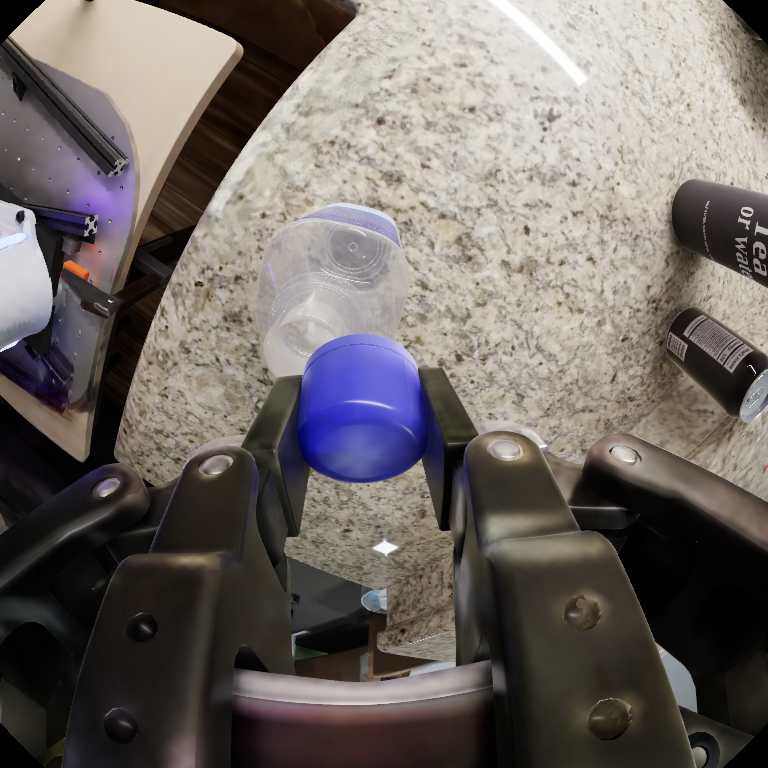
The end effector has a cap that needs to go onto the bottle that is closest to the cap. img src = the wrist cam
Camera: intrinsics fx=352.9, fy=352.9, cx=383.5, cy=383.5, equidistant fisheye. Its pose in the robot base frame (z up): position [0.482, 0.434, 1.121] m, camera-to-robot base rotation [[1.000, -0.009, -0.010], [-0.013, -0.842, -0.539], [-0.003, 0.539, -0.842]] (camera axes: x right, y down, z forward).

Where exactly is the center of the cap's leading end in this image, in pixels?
(360, 381)

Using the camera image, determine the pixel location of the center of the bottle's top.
(304, 355)

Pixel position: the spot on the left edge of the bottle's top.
(263, 344)

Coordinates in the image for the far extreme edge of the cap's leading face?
(347, 419)

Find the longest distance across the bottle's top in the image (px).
86 px

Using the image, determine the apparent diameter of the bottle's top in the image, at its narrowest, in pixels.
74 px

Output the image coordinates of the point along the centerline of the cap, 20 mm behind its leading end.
(362, 441)

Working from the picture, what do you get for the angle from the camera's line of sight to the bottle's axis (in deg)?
30.5 degrees

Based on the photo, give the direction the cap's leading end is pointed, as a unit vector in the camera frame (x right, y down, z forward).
[-0.06, -0.68, 0.73]

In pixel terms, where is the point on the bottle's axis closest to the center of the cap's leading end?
(296, 373)

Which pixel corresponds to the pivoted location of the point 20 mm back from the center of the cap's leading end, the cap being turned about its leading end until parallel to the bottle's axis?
(355, 430)

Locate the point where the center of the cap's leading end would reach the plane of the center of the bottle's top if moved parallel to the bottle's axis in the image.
(363, 362)

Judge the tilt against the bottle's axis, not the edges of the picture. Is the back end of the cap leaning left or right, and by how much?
Right, 6.6°

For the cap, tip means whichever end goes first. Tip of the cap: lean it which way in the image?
Right

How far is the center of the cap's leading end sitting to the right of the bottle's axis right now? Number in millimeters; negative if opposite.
17.0

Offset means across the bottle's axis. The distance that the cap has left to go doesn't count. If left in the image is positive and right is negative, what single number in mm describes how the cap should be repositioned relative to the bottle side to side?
+17.0 mm

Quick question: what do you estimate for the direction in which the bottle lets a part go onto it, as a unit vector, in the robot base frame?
[0.00, 0.00, -1.00]

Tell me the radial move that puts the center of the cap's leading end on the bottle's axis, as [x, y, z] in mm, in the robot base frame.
[-17.0, 2.6, 0.0]

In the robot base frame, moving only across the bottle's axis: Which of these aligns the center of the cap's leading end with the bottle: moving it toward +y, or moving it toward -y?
+y

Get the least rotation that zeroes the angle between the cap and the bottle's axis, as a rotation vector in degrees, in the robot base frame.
[-10, -4, 0]

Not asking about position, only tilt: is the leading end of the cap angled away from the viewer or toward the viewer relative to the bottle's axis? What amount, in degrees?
Toward, 8.7 degrees

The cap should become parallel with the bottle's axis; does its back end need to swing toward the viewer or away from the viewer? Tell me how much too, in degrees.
Toward, 8.7 degrees
